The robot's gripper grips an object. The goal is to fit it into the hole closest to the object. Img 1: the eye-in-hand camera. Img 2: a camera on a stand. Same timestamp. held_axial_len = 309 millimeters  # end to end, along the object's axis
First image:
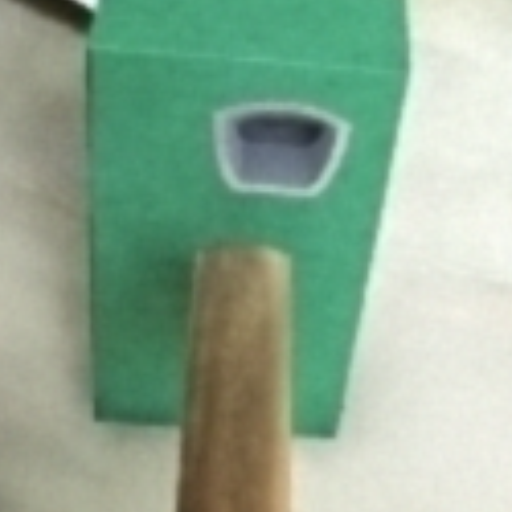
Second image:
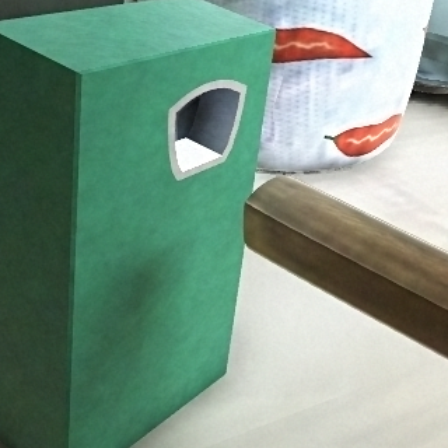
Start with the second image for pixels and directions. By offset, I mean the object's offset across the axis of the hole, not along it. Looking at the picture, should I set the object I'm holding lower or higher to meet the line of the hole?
higher
